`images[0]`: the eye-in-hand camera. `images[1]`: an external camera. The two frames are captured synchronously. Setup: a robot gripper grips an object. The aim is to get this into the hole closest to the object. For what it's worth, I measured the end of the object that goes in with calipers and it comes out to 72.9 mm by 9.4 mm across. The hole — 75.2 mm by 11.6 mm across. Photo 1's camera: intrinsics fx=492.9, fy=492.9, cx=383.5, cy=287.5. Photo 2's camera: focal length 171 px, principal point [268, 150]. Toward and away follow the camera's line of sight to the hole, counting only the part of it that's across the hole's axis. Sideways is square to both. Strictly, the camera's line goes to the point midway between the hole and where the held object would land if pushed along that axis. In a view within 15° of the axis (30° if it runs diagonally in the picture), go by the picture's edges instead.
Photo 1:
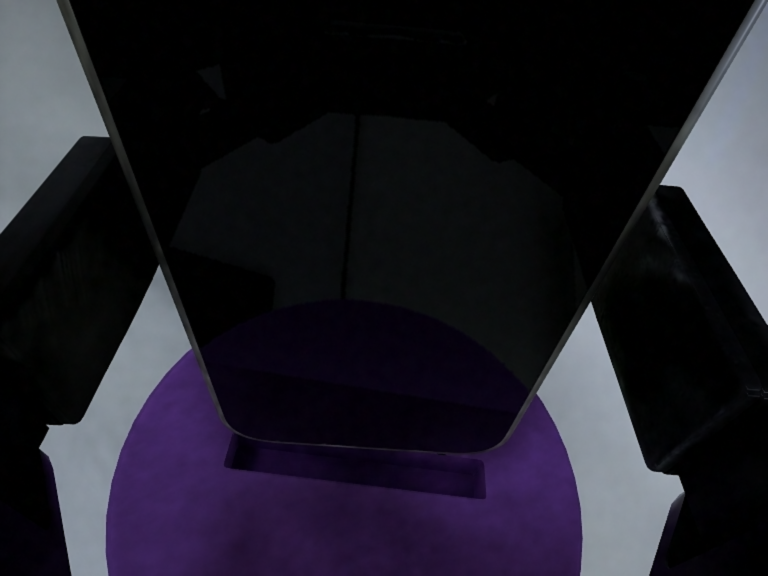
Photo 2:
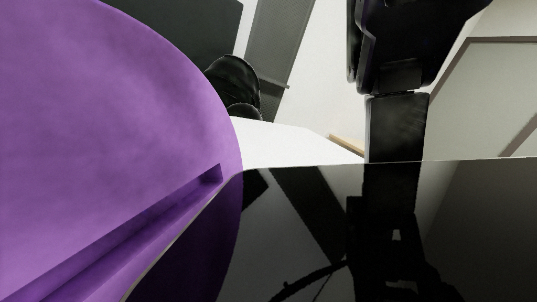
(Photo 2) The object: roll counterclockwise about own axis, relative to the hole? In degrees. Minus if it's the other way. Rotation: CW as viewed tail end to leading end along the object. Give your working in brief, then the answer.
Across its leading end, its midline runs from [198, 209] to [204, 231]
Matched to the hole, that would run from [198, 209] to [204, 232]
So it's rolled about 2° counterclockwise
=> 2
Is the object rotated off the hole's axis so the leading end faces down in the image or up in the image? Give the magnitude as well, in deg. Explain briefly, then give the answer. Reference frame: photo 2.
Leading end at [201, 221]
50 mm back along its center line: [354, 226]
If it were straight, that would be at [358, 235]
The difference has a component of 8.8 px up in the image
At about 3.98 px/mm, that's 8.8 / 3.98 = 2.2 mm
Its tail end leans asin(2.2 / 50) = 3° that way, so its leading end points down in the image
=> Down, 3°
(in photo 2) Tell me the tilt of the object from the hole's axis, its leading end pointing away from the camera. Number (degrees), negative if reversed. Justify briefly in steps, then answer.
If it were straight, the object would be seen about 53° from end-on
It's seen about 57° from end-on
Its tail end leans 57 - 53 = 4° away from the camera, so its leading end points toward the camera
=> -4
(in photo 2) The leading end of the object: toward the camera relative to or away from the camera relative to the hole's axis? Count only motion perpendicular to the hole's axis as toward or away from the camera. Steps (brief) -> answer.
Photo 2: leading end at [201, 221], hole at [168, 211]
Photo 1: leading end at [364, 433], hole at [358, 463]
Let g be the gap along the axis, d the offset away from photo 2's camera, and s the offset downward in photo 2
s ≈ 2.4 mm
In photo 2 it looks 10.8 mm out along the axis: 0.7 g + 0.72 d - 0.02 s = 10.8
In photo 1 it looks -0.5 mm across the axis (right is positive): -0.86 d + 0.51 s = -0.5
Solving: g = 13.4 mm, d = 2.0 mm
=> Away
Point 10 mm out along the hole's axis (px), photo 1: [362, 449]
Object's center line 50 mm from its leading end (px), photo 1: [374, 321]
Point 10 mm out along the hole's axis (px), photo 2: [191, 212]
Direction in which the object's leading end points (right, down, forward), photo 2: [-0.97, 0.06, 0.22]
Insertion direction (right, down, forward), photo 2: [-0.96, 0.04, 0.29]
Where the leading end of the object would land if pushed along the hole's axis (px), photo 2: [171, 218]
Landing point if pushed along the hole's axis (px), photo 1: [359, 453]
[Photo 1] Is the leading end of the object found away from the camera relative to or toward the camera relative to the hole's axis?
Away
